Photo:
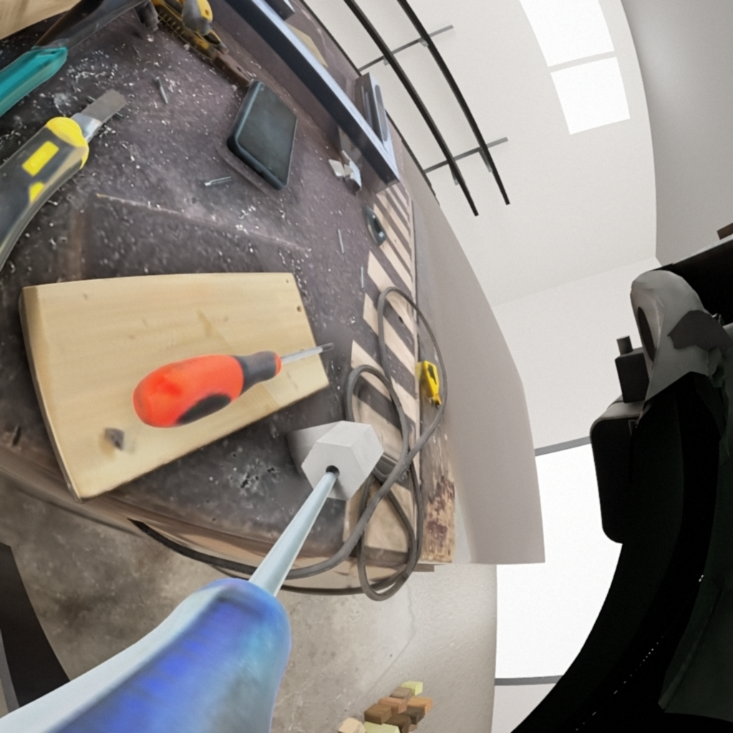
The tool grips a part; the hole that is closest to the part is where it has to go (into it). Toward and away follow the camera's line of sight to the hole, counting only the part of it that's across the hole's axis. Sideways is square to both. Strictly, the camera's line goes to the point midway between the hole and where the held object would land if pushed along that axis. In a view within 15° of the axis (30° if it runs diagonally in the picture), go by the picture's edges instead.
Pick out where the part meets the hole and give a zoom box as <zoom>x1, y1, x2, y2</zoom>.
<zoom>290, 430, 390, 530</zoom>
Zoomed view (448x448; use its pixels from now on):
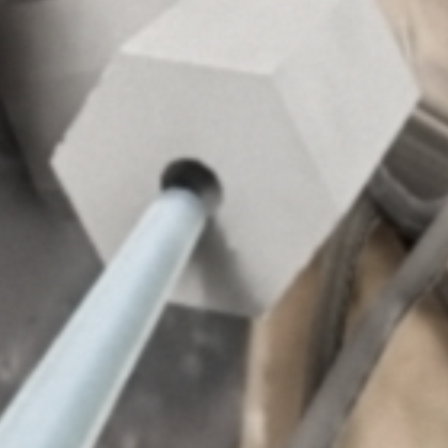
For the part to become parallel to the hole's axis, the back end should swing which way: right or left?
Left
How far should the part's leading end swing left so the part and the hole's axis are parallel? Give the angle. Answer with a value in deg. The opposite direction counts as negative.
-4
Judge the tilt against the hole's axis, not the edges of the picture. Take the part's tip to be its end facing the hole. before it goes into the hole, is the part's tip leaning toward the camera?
no
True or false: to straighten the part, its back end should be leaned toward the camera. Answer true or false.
false
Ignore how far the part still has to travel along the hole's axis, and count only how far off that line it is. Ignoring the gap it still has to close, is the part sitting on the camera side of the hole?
No
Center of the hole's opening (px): (191, 188)
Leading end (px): (179, 211)
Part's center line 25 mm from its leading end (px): (151, 266)
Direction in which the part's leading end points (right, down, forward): [0.03, 0.06, 1.00]
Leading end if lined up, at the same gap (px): (182, 198)
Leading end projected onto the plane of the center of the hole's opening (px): (188, 201)
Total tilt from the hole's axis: 17 deg
